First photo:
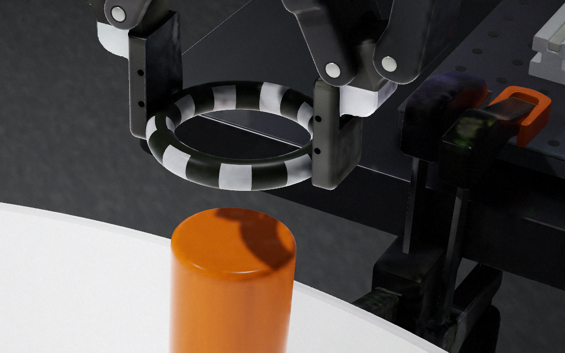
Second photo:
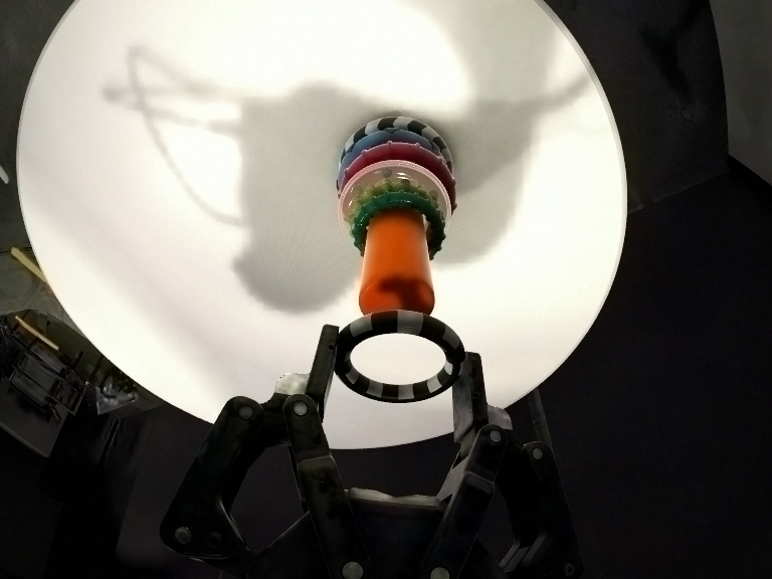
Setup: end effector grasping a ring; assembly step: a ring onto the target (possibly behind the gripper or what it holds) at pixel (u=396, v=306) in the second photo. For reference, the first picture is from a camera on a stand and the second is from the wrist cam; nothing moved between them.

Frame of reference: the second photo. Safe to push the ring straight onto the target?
Yes. It's lined up and straight, so push it straight on.
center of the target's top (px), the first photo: (233, 237)
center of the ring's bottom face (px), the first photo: (242, 147)
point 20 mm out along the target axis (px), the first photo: (236, 184)
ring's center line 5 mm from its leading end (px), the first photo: (242, 133)
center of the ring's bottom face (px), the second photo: (398, 353)
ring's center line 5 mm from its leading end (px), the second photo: (397, 362)
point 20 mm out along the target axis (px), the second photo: (396, 335)
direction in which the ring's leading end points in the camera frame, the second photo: [0.04, -0.64, 0.76]
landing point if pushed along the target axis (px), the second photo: (397, 303)
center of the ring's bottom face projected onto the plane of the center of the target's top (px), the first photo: (237, 234)
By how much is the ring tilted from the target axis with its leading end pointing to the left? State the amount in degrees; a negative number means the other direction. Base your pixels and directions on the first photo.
-1
